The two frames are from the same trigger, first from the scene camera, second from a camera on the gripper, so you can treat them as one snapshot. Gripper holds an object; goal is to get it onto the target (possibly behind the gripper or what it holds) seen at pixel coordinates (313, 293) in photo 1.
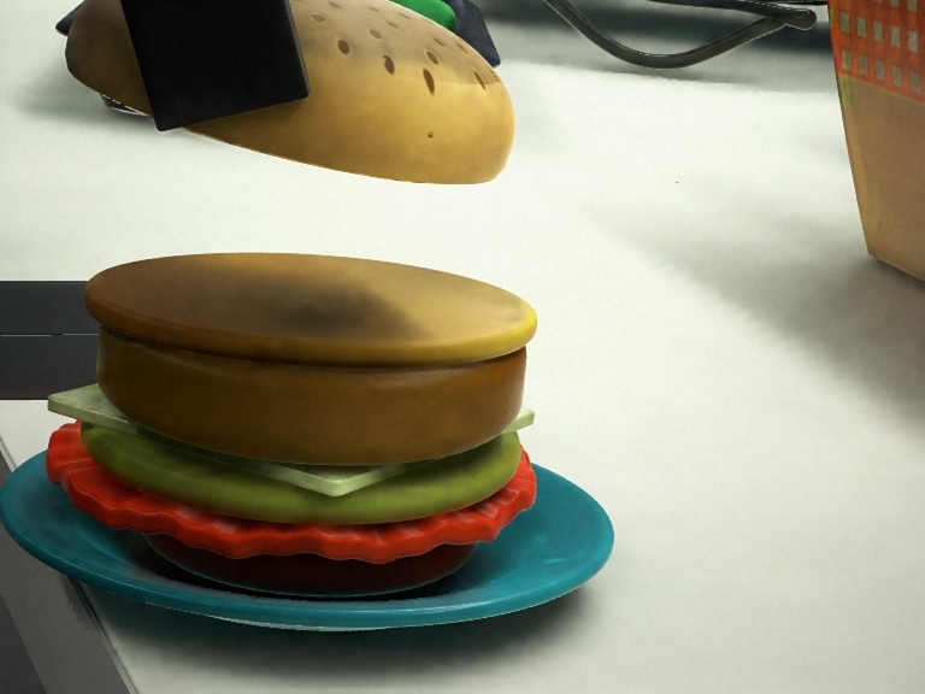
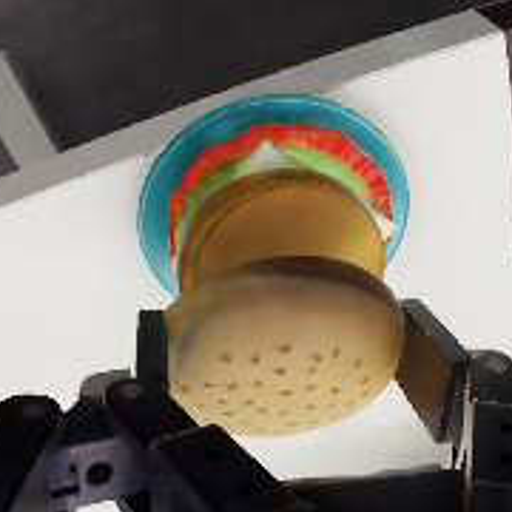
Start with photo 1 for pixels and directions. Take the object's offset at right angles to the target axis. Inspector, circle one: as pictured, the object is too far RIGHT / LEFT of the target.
Left
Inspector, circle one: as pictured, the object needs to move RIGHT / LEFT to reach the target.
Right
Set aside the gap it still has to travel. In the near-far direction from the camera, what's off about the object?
It's too near the camera.
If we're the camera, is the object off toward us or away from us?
toward us
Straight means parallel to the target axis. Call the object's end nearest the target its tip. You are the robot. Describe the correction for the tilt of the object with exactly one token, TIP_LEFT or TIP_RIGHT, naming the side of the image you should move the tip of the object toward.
TIP_RIGHT
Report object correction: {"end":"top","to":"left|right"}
{"end":"top","to":"left"}
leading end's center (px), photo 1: (285, 122)
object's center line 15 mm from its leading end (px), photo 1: (309, 26)
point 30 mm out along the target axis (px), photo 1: (326, 104)
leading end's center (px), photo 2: (277, 337)
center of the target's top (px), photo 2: (285, 285)
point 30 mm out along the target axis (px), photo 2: (301, 355)
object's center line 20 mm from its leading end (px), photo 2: (286, 401)
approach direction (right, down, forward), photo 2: [0.00, -0.59, 0.81]
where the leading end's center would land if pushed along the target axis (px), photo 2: (264, 272)
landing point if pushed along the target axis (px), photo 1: (273, 301)
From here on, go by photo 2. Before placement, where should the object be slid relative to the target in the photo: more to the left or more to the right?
It should be slid more to the right.
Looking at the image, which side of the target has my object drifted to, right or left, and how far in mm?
Left, 6 mm
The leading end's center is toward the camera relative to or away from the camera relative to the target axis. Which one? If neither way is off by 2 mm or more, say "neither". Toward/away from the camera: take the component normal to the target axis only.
toward
